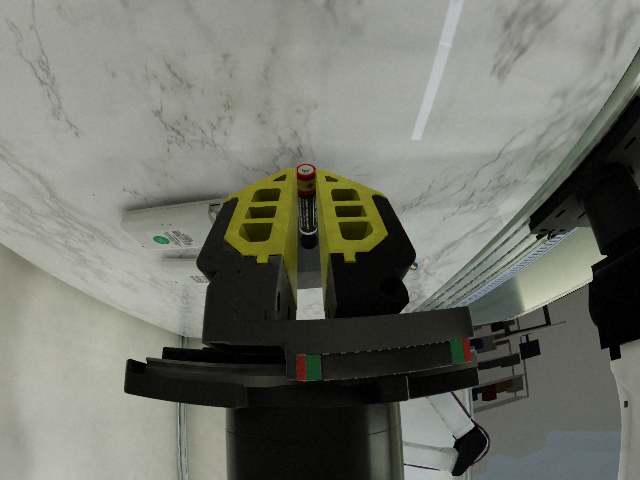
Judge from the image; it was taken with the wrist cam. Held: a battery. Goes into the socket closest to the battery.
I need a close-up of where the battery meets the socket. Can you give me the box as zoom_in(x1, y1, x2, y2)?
zoom_in(260, 150, 380, 270)
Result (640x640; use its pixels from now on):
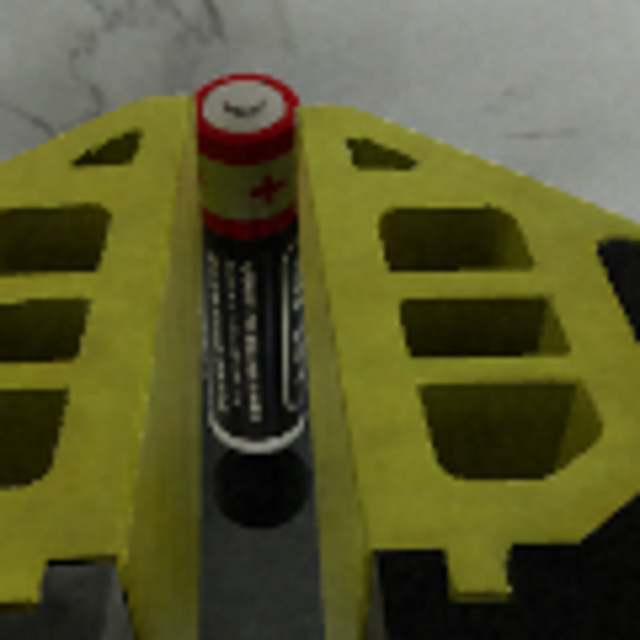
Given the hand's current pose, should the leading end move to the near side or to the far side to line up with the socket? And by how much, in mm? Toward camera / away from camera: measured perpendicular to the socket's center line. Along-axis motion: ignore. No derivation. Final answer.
Far side, 1.9 mm
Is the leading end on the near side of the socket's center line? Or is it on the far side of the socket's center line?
Near side
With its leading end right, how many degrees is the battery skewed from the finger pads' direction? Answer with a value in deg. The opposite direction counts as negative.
0
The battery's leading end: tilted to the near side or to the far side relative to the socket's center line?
Near side
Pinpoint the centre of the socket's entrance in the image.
(260, 484)
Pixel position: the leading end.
(258, 420)
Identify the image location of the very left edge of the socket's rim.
(210, 488)
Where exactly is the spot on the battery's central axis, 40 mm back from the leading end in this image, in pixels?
(245, 136)
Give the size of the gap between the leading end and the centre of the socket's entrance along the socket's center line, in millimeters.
18.8 mm
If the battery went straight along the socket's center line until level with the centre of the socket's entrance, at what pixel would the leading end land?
(264, 498)
